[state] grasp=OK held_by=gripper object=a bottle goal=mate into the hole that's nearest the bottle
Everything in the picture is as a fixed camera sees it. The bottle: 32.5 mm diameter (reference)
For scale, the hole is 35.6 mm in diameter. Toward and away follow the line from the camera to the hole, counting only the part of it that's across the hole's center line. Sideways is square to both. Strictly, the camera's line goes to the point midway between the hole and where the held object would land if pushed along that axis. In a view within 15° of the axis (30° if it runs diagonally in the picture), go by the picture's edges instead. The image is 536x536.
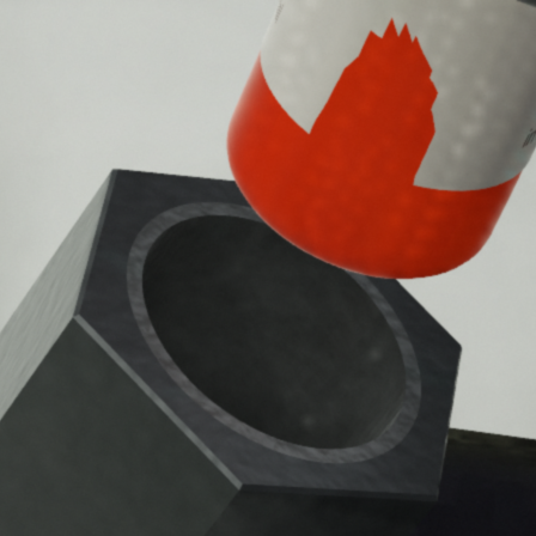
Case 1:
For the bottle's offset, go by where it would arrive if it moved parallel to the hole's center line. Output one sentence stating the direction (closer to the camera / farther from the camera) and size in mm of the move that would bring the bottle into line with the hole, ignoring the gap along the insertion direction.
Move it 8 mm farther from the camera.

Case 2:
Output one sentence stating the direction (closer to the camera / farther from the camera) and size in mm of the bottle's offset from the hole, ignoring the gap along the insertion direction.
The bottle is 8 mm closer to the camera.

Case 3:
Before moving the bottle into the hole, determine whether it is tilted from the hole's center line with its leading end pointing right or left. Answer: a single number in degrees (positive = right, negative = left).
10

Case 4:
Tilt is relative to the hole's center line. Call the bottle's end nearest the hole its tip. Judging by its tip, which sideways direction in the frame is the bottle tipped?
Right

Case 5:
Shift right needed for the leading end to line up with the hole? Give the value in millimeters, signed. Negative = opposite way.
2

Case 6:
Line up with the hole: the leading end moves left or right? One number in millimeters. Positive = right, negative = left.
2

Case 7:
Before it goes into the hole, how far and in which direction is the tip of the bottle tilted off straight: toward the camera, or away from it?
2° toward the camera
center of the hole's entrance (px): (275, 330)
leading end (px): (349, 199)
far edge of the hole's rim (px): (329, 257)
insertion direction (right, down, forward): [-0.44, 0.62, 0.65]
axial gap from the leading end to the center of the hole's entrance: 27 mm
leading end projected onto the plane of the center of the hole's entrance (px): (236, 351)
